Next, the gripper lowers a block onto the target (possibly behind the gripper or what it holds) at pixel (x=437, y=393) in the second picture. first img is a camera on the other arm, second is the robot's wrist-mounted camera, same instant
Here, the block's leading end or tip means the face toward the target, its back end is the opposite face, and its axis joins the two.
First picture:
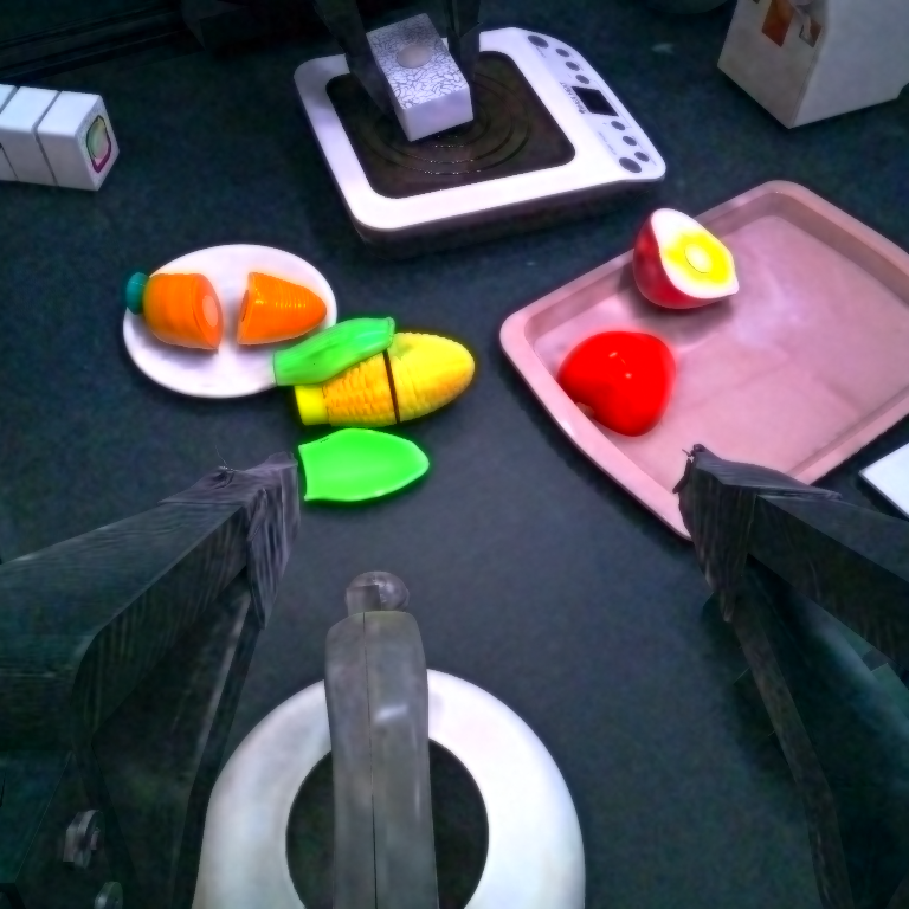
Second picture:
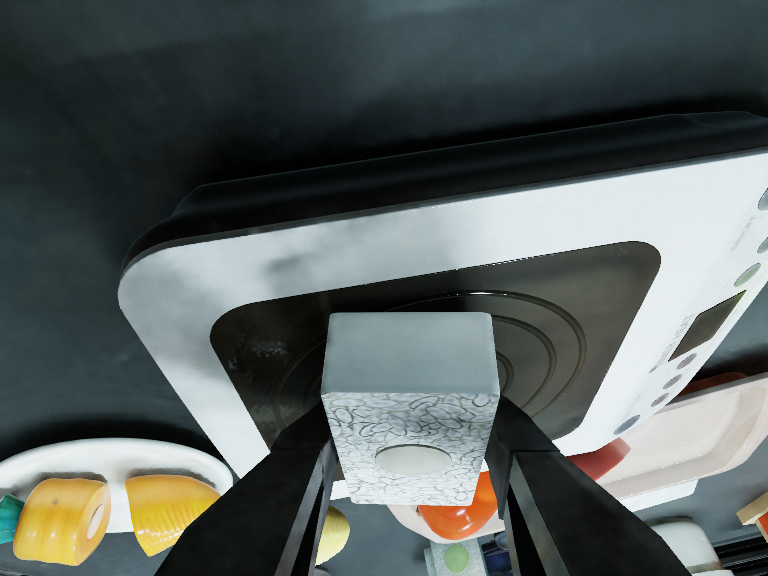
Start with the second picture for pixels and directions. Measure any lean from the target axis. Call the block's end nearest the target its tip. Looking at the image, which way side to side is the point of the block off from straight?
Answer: Right
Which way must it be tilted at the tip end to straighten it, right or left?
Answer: left
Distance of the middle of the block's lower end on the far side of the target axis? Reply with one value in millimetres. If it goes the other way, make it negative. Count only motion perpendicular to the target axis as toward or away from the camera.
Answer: -18
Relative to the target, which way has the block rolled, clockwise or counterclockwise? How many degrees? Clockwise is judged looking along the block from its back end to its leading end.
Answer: Clockwise, 1.0 degrees
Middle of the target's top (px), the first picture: (446, 116)
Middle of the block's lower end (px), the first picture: (421, 92)
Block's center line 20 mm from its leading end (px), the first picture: (414, 59)
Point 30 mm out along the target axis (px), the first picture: (448, 64)
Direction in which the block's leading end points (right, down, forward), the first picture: [0.13, 0.49, 0.86]
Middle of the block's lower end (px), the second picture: (410, 388)
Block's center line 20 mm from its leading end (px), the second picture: (410, 458)
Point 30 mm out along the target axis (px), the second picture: (461, 490)
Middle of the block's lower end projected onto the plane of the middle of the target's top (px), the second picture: (406, 370)
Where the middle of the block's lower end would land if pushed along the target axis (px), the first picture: (421, 102)
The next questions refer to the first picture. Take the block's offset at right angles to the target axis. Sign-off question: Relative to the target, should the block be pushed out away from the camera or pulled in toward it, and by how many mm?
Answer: In toward the camera, 13 mm
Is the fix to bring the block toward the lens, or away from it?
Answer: Toward the lens, 13 mm.
